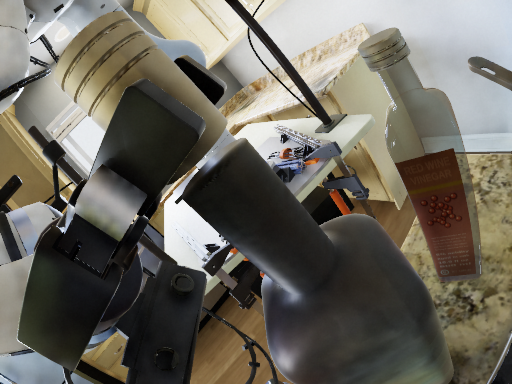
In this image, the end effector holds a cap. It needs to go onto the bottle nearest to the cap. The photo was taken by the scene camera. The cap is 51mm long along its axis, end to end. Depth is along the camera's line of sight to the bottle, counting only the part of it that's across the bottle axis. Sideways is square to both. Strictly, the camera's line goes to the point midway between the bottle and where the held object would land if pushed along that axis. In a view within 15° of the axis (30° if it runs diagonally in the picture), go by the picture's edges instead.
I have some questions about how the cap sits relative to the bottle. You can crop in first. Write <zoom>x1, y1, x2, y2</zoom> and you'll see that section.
<zoom>80, 20, 310, 250</zoom>
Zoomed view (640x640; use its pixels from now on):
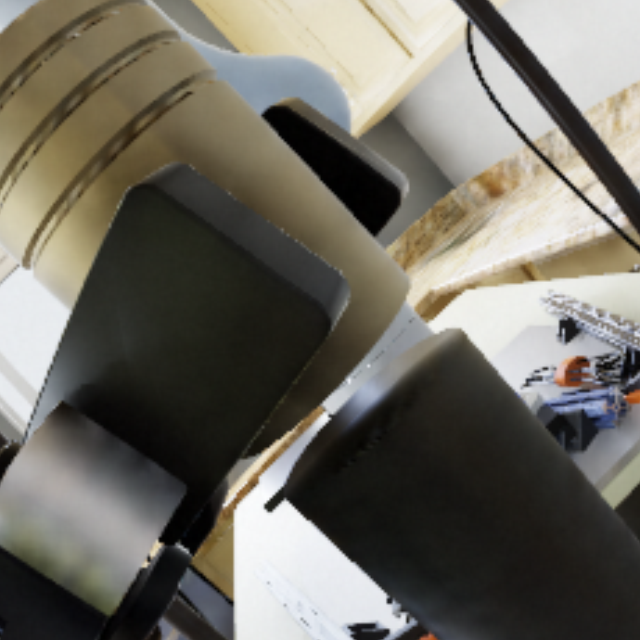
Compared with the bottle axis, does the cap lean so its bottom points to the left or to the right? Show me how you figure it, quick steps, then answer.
Bottom at (319, 364)
50 mm back along its center line: (29, 79)
If it were straight, that would be at (51, 73)
The difference has a component of 20.4 px to the left
At about 8.68 px/mm, that's 20.4 / 8.68 = 2.4 mm
Its top leans asin(2.4 / 50) = 3° that way, so its bottom points to the right
Answer: Right
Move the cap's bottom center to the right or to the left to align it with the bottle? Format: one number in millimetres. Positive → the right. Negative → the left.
0.6
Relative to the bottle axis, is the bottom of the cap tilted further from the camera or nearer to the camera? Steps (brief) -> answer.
If it were straight, the cap would be seen about 83° from end-on
It's seen about 78° from end-on
Its top leans 83 - 78 = 5° nearer to the camera, so its bottom points further from the camera
Answer: Further
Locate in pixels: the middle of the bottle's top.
(369, 409)
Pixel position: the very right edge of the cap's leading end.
(407, 276)
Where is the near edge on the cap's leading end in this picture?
(340, 386)
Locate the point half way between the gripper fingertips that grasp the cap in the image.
(307, 178)
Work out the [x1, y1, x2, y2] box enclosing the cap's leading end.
[235, 277, 412, 460]
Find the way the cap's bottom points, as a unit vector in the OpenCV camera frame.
[0.63, 0.63, 0.46]
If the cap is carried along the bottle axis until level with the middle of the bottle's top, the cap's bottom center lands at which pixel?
(361, 408)
